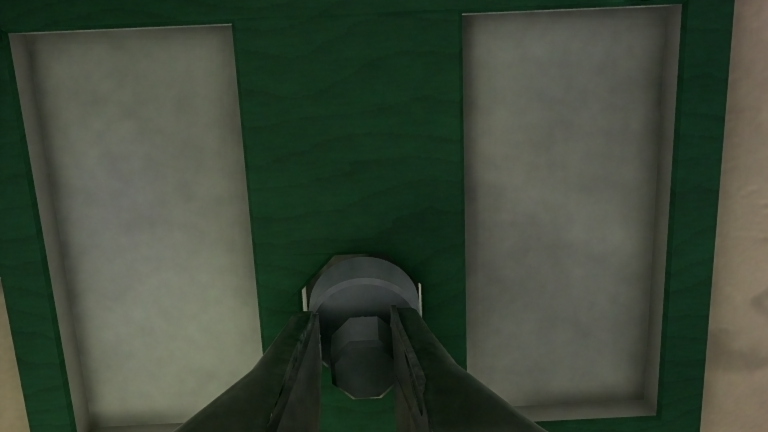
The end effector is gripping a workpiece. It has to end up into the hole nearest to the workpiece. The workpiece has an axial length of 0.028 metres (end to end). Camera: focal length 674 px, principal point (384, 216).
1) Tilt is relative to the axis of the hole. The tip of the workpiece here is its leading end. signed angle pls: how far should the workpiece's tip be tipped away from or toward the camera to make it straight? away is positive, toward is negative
+8°

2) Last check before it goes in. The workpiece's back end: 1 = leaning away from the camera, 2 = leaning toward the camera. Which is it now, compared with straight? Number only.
1

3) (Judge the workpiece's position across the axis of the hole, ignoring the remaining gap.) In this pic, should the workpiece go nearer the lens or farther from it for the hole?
Farther

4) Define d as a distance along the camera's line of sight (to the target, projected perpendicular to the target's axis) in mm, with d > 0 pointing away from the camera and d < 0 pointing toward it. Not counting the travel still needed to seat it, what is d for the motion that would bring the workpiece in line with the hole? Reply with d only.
3.1
